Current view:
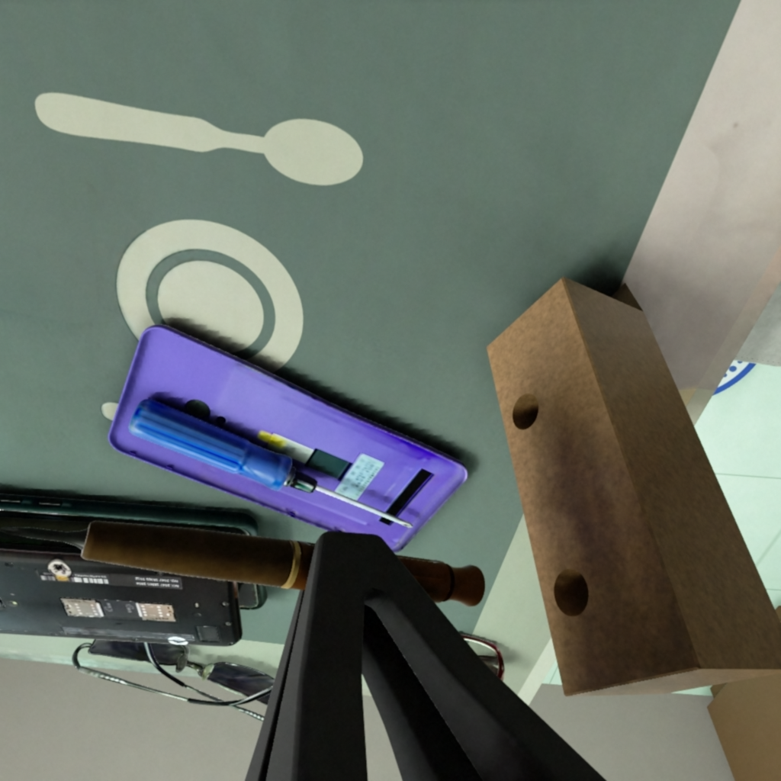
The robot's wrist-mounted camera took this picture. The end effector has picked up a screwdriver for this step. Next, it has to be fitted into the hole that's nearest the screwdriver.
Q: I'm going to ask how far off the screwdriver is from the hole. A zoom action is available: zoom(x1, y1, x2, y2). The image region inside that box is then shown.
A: zoom(390, 490, 640, 740)
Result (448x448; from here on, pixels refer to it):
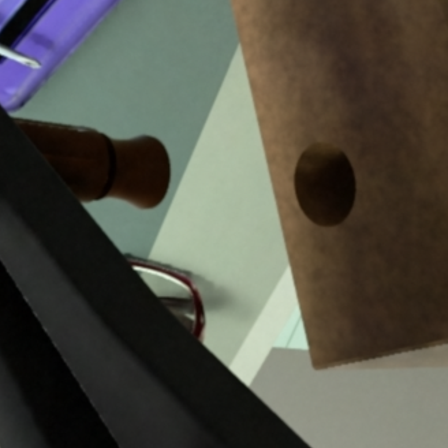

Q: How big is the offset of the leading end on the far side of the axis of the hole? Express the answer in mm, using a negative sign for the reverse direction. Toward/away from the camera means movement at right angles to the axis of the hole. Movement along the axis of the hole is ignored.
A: 9.4

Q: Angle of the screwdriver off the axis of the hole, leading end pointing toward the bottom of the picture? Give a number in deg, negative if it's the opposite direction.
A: 1

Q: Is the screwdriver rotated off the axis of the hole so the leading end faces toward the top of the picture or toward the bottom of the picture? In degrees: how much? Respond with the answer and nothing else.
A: Down, 1 degree
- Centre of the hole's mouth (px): [323, 183]
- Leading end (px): [150, 172]
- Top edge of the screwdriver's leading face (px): [152, 135]
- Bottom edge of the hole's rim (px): [324, 227]
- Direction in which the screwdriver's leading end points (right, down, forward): [0.86, 0.25, 0.45]
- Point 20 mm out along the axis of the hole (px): [212, 173]
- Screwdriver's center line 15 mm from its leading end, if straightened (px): [57, 164]
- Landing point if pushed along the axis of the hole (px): [274, 183]
